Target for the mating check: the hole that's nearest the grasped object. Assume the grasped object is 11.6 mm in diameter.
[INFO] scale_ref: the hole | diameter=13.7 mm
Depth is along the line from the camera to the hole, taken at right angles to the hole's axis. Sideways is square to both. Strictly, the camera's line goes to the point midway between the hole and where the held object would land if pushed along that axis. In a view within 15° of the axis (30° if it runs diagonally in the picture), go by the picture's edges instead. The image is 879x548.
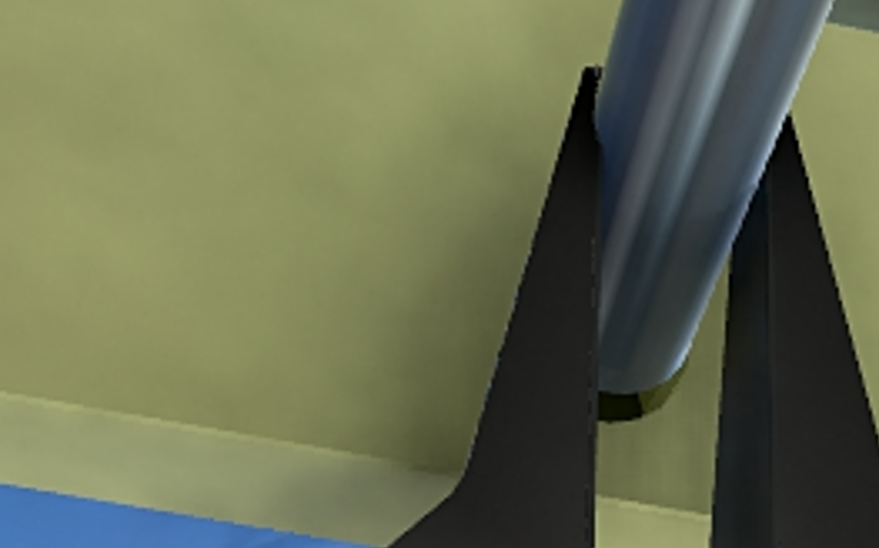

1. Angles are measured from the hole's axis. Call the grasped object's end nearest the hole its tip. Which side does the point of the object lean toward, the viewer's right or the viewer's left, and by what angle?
The viewer's right, 5°
